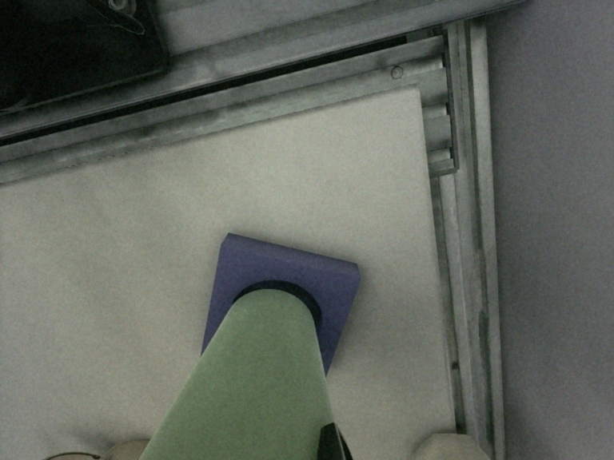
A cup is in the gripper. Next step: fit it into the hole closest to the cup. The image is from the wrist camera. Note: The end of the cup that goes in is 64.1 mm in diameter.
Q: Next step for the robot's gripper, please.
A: Move the cup 2.9 mm right and 2.8 mm farther from the camera. Then push it straight in.
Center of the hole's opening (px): (275, 321)
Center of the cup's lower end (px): (270, 326)
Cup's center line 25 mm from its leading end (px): (266, 350)
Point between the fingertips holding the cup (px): (337, 456)
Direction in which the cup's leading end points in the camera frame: [0.01, -0.35, 0.94]
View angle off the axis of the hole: 36°
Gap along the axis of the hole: 9.9 mm
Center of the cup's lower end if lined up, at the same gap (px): (274, 330)
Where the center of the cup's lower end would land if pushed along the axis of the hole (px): (272, 317)
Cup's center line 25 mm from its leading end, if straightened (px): (266, 350)
